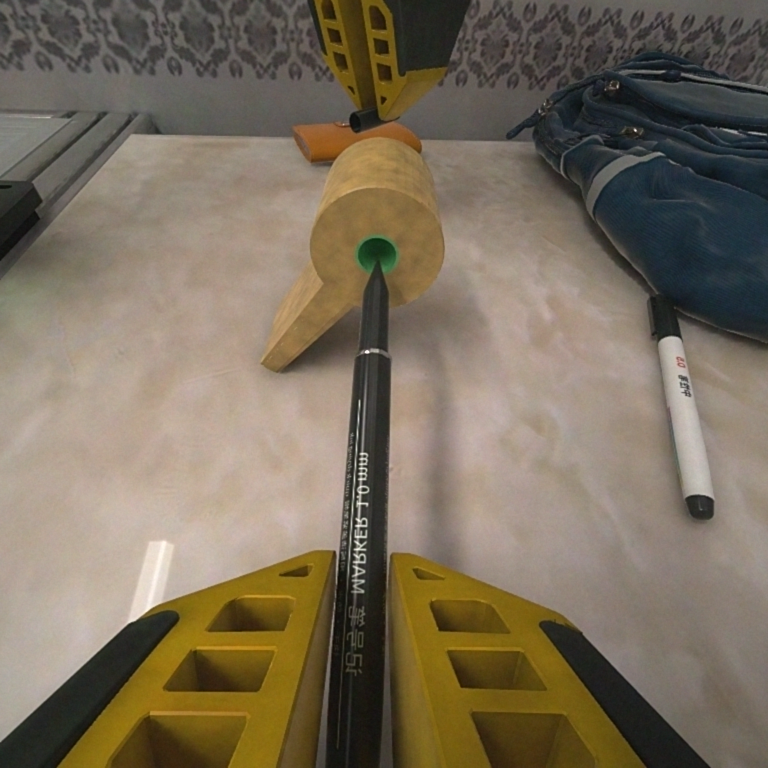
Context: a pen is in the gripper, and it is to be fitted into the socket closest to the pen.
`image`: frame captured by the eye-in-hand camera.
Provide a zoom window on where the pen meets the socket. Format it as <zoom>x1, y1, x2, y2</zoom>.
<zoom>330, 210, 470, 350</zoom>
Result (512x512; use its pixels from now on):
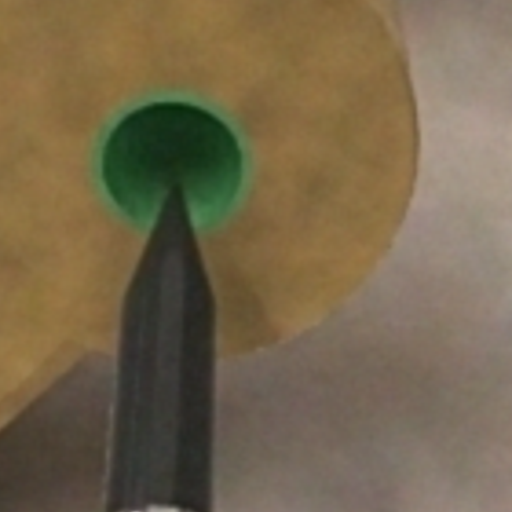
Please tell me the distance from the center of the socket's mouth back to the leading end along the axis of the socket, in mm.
4.6 mm
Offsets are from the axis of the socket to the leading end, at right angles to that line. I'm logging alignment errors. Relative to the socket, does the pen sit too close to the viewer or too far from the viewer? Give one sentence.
It sits too close to the viewer.
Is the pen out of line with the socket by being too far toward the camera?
Yes
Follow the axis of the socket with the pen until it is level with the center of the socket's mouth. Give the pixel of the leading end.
(177, 153)
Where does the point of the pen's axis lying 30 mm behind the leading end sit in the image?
(162, 441)
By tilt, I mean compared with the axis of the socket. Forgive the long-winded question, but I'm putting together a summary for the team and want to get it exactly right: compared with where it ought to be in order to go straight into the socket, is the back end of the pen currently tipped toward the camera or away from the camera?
Away
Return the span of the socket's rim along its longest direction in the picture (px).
142 px
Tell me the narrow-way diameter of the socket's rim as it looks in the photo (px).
128 px
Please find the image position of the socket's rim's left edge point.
(101, 163)
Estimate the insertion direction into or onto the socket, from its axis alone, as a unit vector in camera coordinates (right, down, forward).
[0.02, -0.74, 0.67]
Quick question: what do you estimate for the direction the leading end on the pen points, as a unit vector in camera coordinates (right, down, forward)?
[0.03, -0.86, 0.50]
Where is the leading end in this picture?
(175, 179)
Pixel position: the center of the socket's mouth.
(172, 167)
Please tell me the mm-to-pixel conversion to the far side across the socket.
9.7
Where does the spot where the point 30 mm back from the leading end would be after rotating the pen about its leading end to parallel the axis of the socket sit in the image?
(164, 386)
